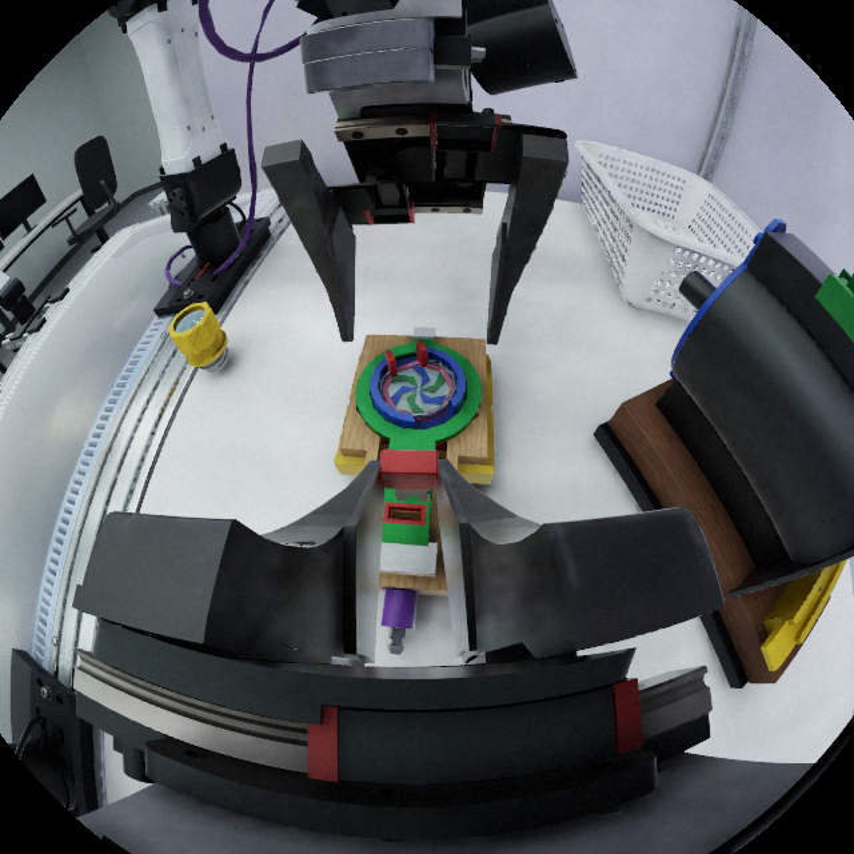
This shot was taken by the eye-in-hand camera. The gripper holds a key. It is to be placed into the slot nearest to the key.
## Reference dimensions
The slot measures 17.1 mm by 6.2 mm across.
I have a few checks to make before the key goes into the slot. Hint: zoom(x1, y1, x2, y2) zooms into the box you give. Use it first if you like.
zoom(340, 380, 480, 520)
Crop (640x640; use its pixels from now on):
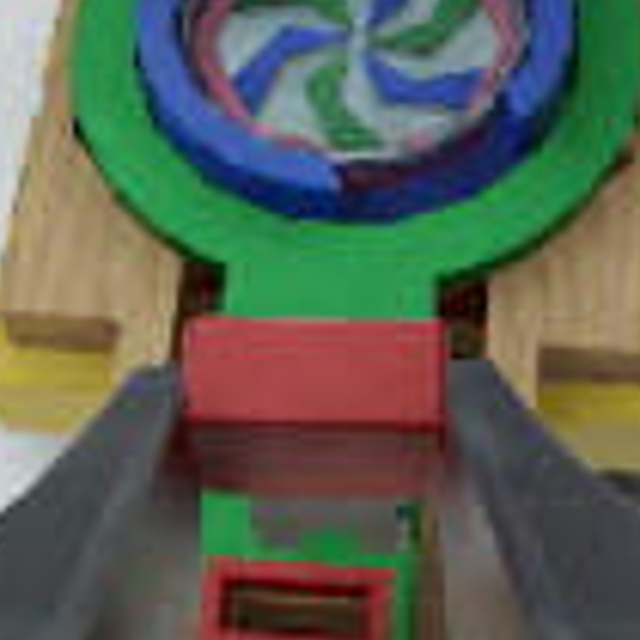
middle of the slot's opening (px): [295, 609]
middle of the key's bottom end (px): [333, 539]
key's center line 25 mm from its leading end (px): [326, 471]
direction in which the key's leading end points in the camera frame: [0.00, 0.45, 0.89]
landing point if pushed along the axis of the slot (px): [341, 585]
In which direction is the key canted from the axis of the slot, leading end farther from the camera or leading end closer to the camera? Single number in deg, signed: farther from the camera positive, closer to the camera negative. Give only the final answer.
4
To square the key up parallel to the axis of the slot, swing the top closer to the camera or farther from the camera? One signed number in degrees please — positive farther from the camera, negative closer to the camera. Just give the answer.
4
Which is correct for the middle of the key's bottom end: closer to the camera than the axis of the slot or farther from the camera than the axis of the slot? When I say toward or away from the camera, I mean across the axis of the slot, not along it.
farther
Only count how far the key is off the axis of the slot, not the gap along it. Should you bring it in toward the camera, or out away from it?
In toward the camera
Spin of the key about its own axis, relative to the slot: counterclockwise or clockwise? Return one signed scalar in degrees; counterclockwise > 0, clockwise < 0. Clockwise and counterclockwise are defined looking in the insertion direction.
3
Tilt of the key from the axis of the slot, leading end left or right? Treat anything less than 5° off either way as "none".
none
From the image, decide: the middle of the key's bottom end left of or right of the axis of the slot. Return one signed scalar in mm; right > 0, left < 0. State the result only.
6
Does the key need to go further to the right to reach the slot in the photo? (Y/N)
N
